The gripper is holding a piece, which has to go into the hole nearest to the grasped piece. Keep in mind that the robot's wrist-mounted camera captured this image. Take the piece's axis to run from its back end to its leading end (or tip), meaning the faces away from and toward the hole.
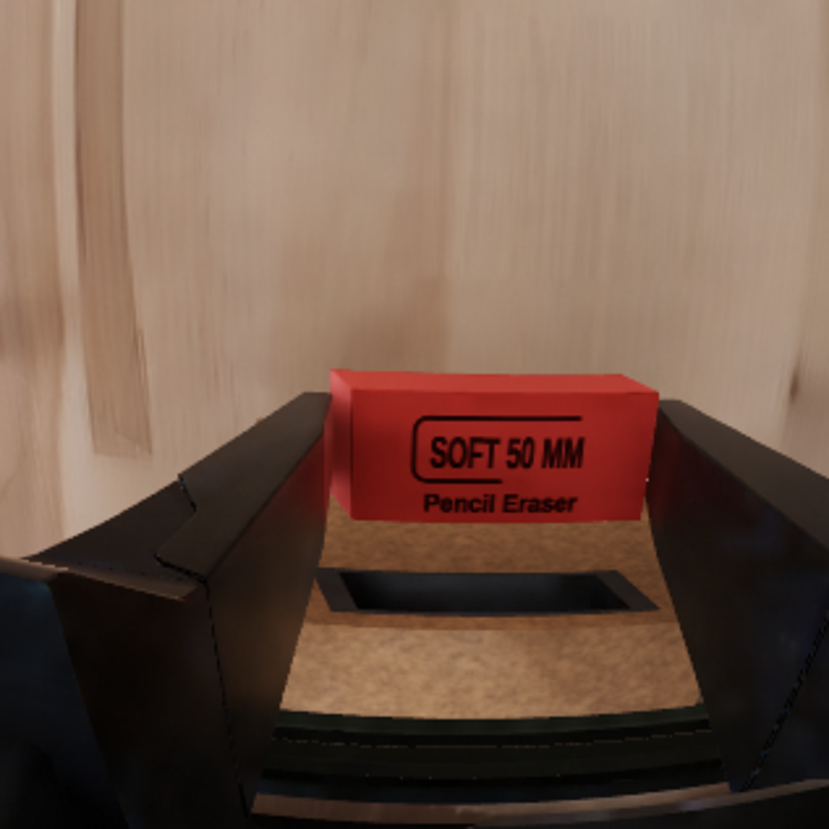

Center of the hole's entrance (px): (481, 594)
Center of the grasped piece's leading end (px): (484, 511)
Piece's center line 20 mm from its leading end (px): (493, 383)
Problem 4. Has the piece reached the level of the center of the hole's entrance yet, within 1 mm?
No
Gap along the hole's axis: 21.1 mm
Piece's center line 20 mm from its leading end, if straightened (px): (493, 382)
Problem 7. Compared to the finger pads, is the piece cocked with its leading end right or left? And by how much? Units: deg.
0°
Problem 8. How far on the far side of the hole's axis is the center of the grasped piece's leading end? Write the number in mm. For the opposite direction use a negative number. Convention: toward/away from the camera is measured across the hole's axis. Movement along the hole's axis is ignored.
-8.5
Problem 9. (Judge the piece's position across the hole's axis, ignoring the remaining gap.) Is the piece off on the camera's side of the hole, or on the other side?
the camera's side
